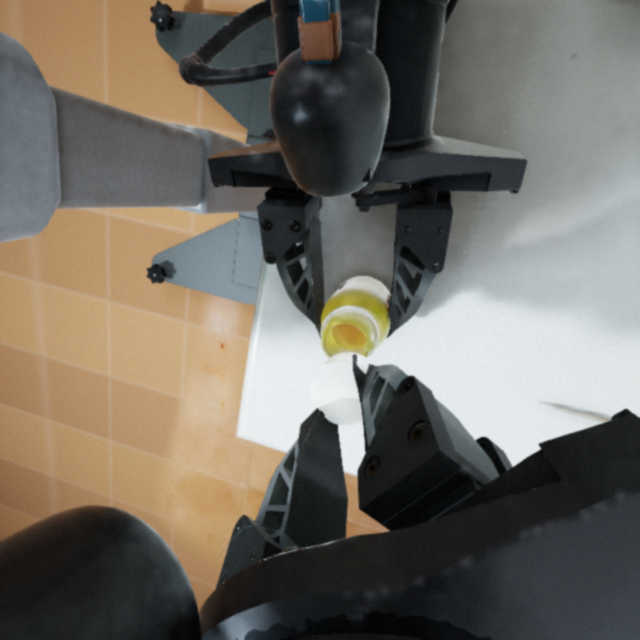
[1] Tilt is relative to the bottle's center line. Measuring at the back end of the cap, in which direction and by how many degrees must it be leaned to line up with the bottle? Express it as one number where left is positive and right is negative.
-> -7°
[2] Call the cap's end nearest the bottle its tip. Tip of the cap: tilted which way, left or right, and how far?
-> 7° to the right
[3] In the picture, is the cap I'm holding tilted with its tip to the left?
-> No
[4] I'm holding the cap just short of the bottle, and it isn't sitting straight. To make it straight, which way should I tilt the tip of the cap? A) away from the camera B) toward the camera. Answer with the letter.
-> B
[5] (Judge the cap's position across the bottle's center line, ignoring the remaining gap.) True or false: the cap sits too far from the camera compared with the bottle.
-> True
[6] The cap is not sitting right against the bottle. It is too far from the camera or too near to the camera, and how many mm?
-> Too far from the camera, by 14.2 mm.
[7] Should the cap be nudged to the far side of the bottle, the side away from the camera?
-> No
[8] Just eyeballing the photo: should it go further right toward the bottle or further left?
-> It should go further left.
